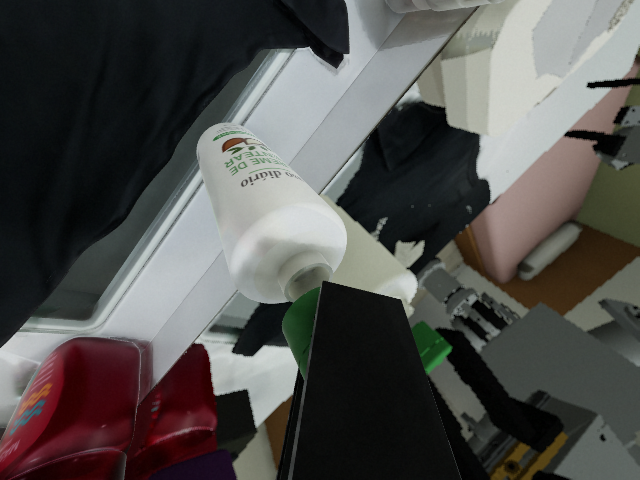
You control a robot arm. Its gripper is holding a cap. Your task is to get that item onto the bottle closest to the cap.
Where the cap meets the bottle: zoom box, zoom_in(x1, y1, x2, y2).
zoom_in(240, 250, 360, 370)
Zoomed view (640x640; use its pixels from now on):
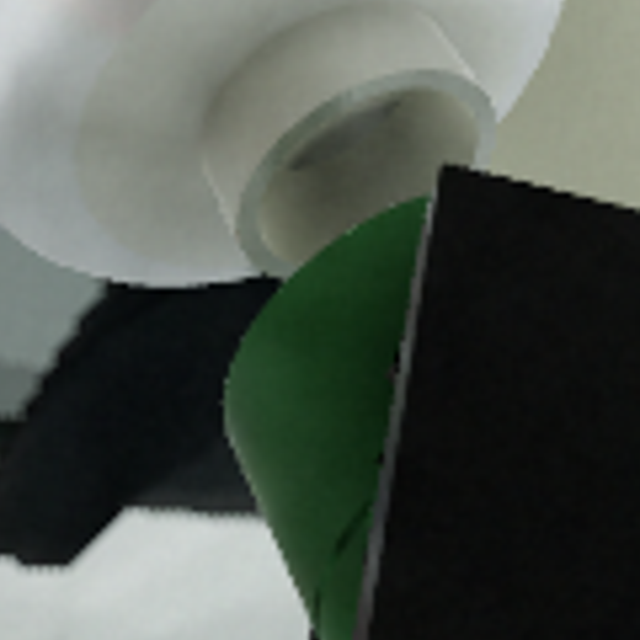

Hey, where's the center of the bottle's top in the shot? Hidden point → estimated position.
(373, 181)

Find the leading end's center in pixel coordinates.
(406, 335)

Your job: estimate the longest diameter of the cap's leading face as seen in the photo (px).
398 px

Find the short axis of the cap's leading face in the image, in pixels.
221 px

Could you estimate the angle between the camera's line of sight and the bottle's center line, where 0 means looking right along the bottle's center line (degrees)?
54°

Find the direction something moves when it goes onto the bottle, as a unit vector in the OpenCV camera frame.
[-0.45, -0.57, 0.69]

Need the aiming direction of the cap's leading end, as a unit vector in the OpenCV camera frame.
[-0.47, -0.50, 0.73]

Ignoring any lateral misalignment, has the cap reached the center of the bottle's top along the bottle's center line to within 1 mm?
No

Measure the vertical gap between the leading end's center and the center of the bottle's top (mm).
14.5 mm

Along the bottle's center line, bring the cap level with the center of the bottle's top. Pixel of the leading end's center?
(335, 209)

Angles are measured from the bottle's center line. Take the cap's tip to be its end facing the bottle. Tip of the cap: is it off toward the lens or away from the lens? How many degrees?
Away from the lens, 4°

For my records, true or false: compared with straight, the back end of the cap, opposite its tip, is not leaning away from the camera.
True

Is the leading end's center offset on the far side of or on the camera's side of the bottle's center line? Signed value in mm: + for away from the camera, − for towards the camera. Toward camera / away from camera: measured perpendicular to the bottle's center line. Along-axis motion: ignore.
0.6

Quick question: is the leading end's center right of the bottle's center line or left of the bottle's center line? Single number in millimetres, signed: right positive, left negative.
-4.1

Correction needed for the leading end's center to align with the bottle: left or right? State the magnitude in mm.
Right, 4.1 mm

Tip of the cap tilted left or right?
Left

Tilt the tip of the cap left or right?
Right
